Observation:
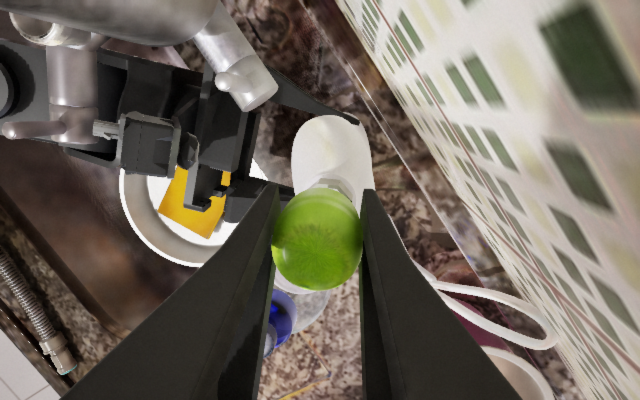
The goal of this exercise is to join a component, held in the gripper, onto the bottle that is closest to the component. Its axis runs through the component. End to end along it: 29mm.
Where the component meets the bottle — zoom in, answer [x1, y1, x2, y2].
[250, 140, 380, 270]
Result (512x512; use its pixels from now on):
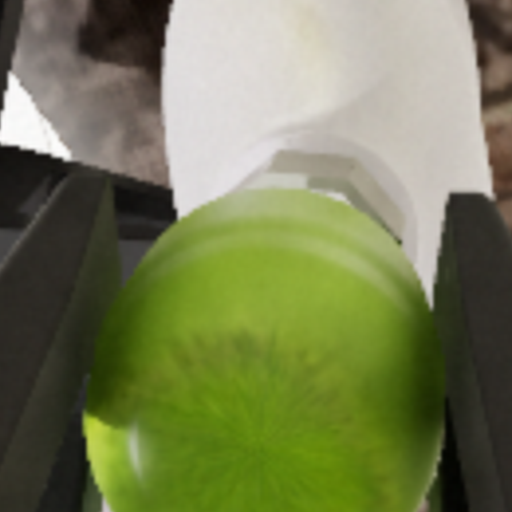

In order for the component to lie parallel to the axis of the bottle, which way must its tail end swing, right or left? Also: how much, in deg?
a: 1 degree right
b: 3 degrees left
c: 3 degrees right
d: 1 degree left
b

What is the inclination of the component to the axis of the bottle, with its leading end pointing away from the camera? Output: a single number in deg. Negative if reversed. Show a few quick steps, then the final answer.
If it were straight, the component would be seen about 19° from end-on
It's seen about 15° from end-on
Its tail end leans 19 - 15 = 4° toward the camera, so its leading end points away from the camera
Final answer: +4

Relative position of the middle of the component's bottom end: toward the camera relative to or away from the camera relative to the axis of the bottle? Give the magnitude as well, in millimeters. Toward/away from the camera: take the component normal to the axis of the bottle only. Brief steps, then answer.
Leading end at [276, 340], bottle at [299, 273]
Gap along the axis ≈ 23.2 mm
Pushed straight on, it lands at [302, 270]
Its miss has a component of 4.0 px toward the camera
Scale that way ≈ 9.72 px/mm
Offset = 4.0 / 9.72 = 0.4 mm
Final answer: toward, 0.4 mm

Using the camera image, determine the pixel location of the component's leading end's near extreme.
[330, 194]

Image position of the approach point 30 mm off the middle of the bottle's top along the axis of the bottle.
[262, 370]

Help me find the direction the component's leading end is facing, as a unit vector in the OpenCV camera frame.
[0.04, -0.18, 0.98]
